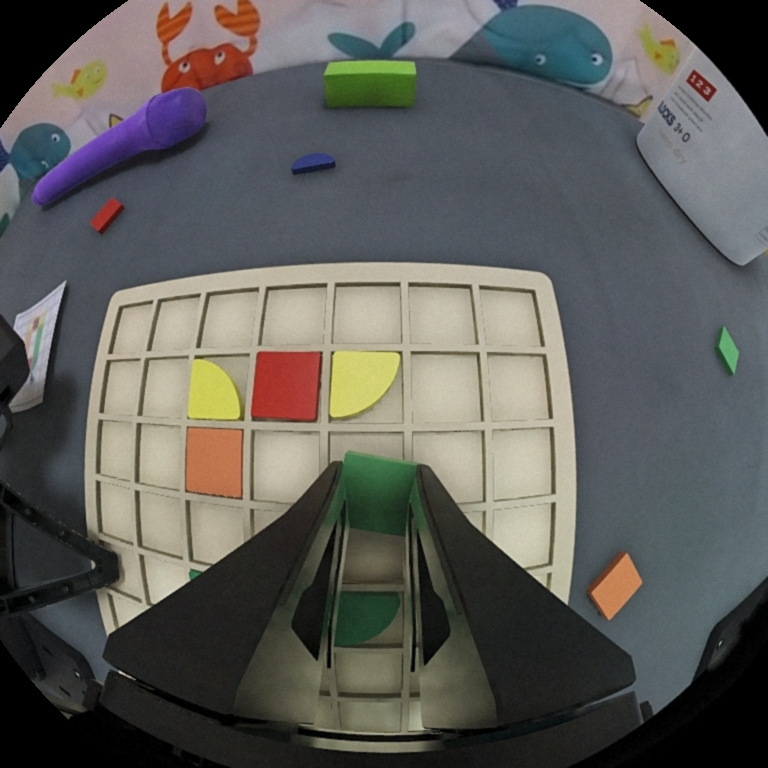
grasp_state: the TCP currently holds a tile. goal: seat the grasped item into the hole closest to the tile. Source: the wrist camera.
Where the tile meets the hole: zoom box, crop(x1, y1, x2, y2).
crop(260, 390, 460, 590)
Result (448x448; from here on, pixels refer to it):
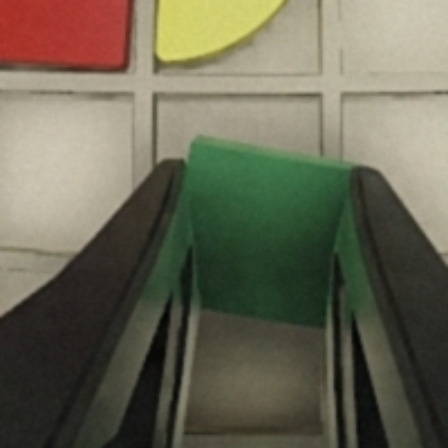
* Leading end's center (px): (264, 229)
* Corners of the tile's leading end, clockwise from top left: (194, 133), (365, 163), (331, 317), (168, 289)
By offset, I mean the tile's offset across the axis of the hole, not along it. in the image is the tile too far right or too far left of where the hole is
too far right
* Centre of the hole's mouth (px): (237, 178)
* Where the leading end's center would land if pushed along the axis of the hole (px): (264, 225)
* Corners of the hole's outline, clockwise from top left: (153, 93), (321, 93), (322, 261), (152, 260)
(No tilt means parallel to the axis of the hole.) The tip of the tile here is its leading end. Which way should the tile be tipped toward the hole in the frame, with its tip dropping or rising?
dropping
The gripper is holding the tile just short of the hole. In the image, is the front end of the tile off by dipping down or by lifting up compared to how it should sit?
up
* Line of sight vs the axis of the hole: 4°
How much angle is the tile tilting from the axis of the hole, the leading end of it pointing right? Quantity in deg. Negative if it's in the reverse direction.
0
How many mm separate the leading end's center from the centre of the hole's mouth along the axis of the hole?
Can't tell exactly when looking along the axis: roughly 1 to 14 mm. A side view would help.
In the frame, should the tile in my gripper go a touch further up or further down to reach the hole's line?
up
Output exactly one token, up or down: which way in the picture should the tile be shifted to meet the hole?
up
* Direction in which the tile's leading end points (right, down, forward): [0.00, 0.02, 1.00]
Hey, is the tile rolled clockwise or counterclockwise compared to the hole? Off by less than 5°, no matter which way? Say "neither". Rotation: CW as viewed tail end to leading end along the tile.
Clockwise
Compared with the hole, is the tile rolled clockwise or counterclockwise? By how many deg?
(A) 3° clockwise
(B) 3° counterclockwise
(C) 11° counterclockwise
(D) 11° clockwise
D
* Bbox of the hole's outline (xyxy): [152, 93, 322, 261]
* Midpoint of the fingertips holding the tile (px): (262, 201)
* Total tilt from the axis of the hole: 12°
